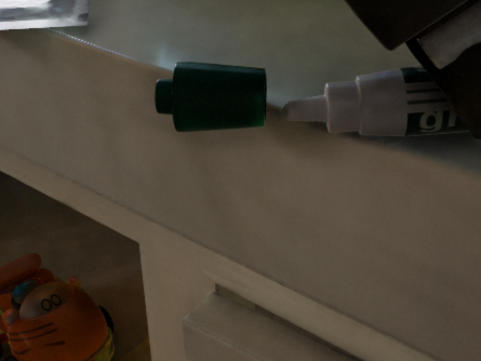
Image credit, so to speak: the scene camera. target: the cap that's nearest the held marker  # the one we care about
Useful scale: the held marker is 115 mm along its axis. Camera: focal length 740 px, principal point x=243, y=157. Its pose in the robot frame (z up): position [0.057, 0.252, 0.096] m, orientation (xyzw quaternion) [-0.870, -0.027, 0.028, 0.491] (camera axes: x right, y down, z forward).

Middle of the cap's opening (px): x=265, y=97
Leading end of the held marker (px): x=280, y=111
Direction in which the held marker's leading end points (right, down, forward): [-1.00, 0.07, 0.05]
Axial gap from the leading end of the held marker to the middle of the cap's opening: 4 mm
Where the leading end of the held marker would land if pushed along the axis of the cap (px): x=264, y=111
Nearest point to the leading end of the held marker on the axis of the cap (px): x=280, y=98
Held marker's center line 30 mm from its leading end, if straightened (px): x=397, y=113
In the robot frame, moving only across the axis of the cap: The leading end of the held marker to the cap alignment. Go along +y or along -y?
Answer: +y
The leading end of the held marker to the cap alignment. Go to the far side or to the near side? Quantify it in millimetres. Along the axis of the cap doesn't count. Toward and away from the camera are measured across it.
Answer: Unclear from this view: somewhere between 5 mm to the near side and 20 mm to the far side. A closer look or another angle would help.
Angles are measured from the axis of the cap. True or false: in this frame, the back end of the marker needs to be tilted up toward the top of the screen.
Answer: False
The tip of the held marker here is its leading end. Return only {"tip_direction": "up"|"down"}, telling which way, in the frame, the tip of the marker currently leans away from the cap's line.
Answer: {"tip_direction": "down"}
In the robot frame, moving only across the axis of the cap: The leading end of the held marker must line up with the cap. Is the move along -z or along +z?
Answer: +z
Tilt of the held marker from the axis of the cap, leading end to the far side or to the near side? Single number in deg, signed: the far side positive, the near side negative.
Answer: -2
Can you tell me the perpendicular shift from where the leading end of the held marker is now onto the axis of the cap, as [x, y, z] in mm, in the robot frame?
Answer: [0.0, 2.5, 2.7]
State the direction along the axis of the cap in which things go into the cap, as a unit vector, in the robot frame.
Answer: [-1.00, 0.00, 0.00]
